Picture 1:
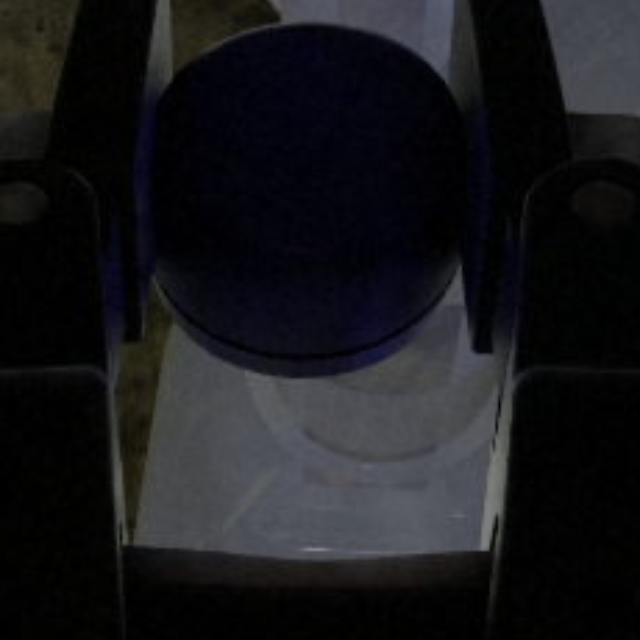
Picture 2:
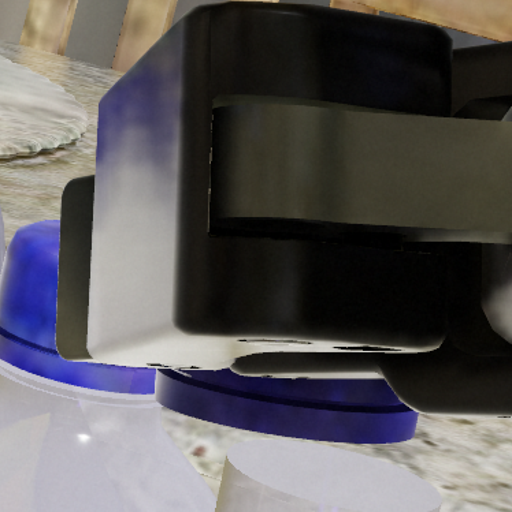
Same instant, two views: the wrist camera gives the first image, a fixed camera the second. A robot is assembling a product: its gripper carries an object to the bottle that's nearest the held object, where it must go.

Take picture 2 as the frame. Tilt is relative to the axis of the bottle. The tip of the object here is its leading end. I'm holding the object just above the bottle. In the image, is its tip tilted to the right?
Yes

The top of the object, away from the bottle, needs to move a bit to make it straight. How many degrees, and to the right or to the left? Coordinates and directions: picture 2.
4.2° to the right

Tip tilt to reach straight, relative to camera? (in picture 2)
5.0° away from the camera.

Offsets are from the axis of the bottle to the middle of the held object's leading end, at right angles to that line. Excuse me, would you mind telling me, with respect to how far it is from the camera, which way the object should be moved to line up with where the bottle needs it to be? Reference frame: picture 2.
Farther from the camera

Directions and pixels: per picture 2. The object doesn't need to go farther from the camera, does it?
Yes, it does.

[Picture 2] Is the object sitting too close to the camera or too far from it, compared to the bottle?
Too close

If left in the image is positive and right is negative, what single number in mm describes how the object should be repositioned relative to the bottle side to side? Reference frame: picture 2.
-7 mm

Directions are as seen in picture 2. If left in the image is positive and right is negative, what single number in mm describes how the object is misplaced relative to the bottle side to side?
+7 mm

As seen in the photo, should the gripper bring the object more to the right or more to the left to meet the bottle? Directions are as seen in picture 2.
It should bring it more to the right.
